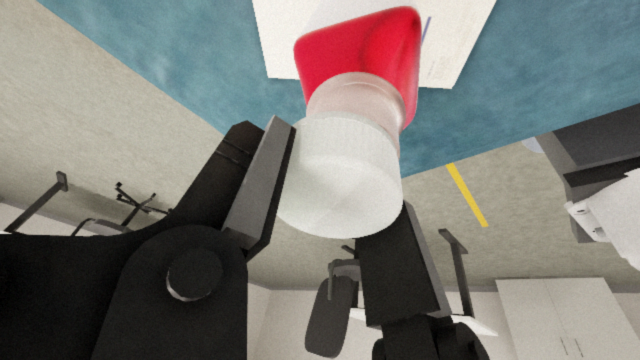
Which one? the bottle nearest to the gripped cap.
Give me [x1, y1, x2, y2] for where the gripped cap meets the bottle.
[220, 40, 440, 260]
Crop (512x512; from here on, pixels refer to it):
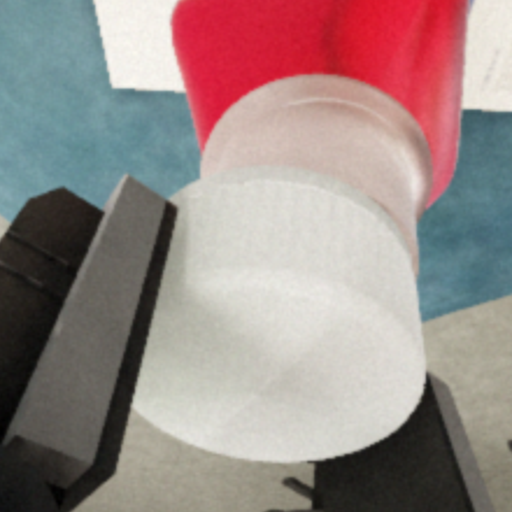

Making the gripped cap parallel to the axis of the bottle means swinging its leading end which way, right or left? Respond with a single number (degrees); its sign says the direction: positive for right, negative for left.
2

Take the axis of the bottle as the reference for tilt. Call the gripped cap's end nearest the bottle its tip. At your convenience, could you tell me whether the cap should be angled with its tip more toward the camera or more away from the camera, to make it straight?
Toward

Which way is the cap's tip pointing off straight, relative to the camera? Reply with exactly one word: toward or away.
away

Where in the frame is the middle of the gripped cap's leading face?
(270, 286)

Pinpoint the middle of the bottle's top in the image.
(301, 273)

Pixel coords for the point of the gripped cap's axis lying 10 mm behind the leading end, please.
(264, 336)

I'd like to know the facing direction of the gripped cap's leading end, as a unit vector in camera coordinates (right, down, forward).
[0.13, -0.75, 0.64]

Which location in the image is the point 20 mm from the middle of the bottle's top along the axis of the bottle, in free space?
(288, 384)

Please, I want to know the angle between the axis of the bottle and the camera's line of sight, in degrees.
47 degrees

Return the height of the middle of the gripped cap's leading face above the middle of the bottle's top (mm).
3 mm

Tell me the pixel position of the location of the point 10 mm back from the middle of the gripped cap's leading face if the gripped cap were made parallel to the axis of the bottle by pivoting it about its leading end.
(261, 339)

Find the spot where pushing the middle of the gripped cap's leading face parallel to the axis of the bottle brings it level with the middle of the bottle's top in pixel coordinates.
(273, 269)

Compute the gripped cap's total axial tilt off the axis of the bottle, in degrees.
5 degrees
